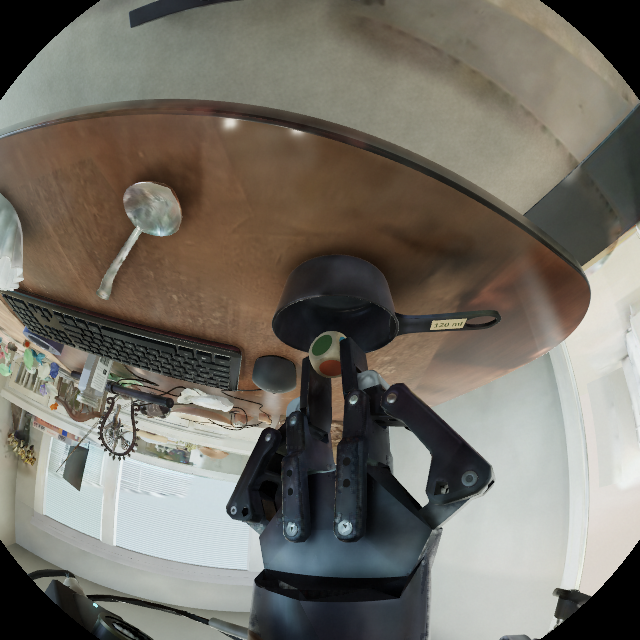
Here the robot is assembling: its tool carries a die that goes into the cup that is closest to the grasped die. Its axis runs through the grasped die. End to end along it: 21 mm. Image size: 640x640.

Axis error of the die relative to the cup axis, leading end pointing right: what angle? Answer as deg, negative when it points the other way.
-1.4
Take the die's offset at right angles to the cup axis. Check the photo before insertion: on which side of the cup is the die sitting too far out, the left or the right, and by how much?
The left, 1 mm
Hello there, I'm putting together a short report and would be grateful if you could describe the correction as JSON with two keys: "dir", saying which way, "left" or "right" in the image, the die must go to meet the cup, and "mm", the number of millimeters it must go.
{"dir": "right", "mm": 1}
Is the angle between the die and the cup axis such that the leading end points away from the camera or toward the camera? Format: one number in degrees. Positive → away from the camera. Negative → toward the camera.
17.8
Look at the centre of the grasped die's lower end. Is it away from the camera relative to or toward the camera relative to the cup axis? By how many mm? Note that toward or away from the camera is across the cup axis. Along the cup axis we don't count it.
Toward, 4 mm
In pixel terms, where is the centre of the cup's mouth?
(334, 331)
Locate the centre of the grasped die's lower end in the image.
(332, 342)
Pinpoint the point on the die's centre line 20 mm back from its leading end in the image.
(331, 366)
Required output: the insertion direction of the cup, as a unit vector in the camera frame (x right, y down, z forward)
[0.06, -0.85, 0.52]
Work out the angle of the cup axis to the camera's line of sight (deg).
61.0°
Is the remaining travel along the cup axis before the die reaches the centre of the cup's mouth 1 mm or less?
No
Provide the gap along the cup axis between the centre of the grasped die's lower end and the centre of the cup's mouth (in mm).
10 mm
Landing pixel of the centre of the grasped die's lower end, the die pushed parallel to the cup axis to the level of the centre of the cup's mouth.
(332, 328)
